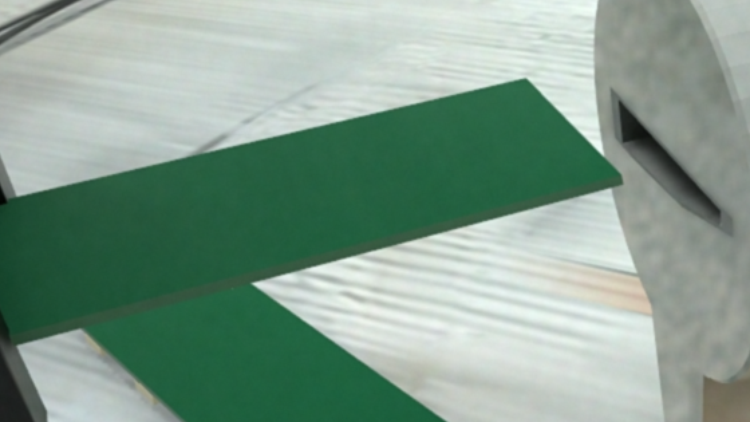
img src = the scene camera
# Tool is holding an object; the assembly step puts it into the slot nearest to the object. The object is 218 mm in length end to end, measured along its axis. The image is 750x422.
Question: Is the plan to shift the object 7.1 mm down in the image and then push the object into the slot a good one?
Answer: Not yet. Swing the object's back end 3° away from the camera, pivoting on its leading end. Then make that move, and push it straight in.
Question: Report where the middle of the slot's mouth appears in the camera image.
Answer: (666, 172)
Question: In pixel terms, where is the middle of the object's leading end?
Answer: (573, 134)
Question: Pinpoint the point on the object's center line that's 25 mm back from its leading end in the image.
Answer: (371, 184)
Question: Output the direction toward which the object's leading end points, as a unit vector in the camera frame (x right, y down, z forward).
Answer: [0.92, -0.28, 0.26]
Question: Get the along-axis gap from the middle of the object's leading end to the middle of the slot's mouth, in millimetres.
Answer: 10.4
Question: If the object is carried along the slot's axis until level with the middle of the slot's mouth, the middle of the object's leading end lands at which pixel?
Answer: (653, 115)
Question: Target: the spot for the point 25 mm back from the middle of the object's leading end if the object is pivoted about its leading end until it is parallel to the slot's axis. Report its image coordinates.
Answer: (368, 180)
